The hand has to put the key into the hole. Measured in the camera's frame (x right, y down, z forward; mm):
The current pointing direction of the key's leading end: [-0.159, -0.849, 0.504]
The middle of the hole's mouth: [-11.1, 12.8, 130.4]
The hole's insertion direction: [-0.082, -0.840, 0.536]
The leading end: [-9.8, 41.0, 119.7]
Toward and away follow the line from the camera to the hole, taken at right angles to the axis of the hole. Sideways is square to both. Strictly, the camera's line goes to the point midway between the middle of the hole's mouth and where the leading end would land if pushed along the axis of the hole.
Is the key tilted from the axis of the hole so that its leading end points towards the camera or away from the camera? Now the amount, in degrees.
towards, 2 degrees

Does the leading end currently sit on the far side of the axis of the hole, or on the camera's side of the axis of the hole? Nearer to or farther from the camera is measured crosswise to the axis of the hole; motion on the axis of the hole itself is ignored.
far side

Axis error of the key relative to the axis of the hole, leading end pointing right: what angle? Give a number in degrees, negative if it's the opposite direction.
-5

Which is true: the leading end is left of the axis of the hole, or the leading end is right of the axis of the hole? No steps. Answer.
left
